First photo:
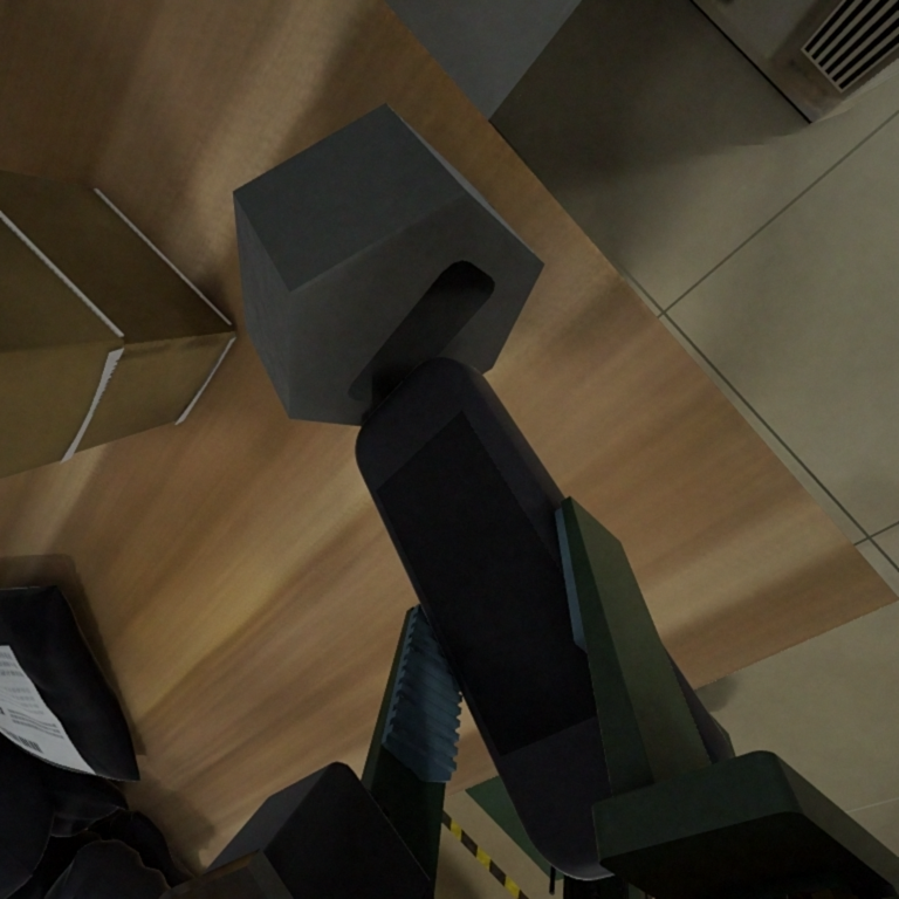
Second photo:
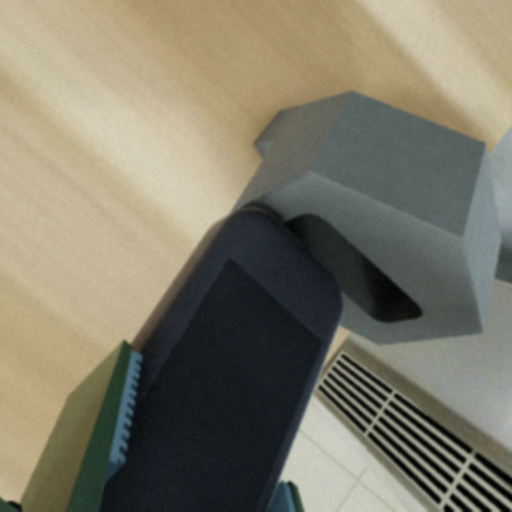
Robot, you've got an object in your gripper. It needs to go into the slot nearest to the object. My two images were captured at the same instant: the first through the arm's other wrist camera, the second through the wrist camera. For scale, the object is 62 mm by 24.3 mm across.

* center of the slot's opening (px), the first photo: (419, 341)
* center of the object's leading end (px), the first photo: (404, 396)
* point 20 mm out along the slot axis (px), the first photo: (446, 380)
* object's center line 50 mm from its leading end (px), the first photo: (461, 499)
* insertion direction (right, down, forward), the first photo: [-0.50, -0.78, 0.38]
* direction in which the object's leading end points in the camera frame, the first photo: [-0.45, -0.79, 0.40]
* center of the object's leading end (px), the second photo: (288, 247)
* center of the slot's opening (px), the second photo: (348, 271)
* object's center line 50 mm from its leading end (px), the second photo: (233, 352)
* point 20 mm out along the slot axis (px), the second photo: (332, 312)
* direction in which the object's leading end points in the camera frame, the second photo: [0.44, -0.61, 0.67]
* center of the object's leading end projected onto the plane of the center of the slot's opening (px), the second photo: (291, 240)
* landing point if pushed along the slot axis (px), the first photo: (400, 390)

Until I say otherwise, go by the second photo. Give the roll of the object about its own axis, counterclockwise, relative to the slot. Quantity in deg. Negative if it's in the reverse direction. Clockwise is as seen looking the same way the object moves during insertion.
-1

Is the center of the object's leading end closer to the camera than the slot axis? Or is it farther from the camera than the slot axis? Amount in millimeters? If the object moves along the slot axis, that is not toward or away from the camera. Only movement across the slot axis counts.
closer, 2 mm

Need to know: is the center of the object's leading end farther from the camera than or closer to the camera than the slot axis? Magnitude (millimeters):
closer, 2 mm

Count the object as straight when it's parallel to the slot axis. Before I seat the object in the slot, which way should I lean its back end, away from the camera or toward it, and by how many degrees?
Away from the camera, by 3 degrees.

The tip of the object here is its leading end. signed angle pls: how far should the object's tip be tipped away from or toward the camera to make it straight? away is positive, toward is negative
-3°

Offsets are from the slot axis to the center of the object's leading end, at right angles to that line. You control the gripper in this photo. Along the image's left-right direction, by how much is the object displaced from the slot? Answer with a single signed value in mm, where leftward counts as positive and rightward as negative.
+26 mm

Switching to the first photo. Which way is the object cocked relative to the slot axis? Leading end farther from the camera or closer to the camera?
farther
